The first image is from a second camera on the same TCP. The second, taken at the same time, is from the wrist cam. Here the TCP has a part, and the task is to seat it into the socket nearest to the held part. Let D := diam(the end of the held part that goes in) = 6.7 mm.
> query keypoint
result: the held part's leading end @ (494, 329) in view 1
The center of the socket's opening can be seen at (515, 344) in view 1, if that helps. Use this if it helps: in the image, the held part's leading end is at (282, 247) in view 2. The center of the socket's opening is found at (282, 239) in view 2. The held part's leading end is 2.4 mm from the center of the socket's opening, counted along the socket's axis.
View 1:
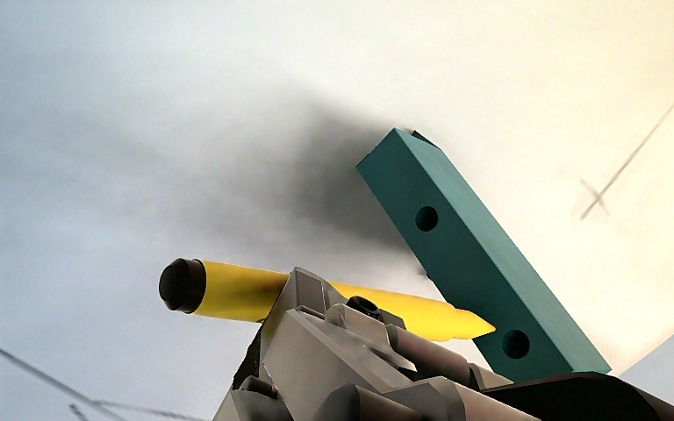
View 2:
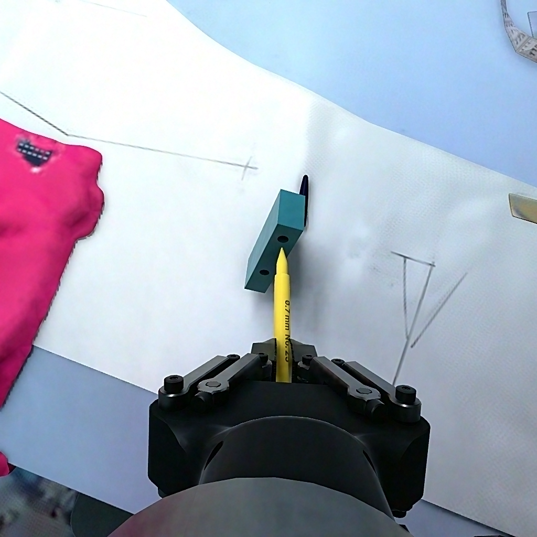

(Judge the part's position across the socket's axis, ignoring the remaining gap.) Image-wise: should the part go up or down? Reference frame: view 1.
Down

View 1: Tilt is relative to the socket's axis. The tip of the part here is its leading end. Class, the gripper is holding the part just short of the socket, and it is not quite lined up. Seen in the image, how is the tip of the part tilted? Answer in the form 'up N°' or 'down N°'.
down 2°

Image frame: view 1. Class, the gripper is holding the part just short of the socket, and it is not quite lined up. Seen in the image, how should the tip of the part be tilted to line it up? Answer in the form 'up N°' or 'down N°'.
up 2°

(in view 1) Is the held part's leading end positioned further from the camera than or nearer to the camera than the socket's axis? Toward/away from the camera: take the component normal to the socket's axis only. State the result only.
Further

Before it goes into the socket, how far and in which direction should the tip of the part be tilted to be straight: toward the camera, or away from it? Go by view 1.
11° away from the camera

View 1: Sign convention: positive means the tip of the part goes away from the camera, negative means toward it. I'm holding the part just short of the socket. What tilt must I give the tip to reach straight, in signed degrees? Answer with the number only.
11

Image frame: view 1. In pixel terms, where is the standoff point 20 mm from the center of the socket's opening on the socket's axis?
(482, 342)

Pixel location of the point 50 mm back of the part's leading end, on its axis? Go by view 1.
(363, 310)

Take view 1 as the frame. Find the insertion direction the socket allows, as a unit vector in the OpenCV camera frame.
[0.60, 0.17, 0.78]

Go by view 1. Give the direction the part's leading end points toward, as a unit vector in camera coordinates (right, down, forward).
[0.74, 0.19, 0.65]

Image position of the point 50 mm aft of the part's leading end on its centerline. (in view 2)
(282, 315)

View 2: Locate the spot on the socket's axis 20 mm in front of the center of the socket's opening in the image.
(281, 262)

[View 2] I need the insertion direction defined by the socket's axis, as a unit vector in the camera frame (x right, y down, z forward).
[0.09, -0.83, 0.55]

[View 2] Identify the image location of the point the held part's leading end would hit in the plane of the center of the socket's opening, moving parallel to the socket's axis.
(282, 244)

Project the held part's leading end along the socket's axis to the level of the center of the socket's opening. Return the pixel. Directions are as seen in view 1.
(498, 329)

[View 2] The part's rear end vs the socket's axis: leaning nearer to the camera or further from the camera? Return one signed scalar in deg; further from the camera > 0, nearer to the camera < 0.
10

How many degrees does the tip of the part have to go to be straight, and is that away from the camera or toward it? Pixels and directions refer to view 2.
10°, away from the camera
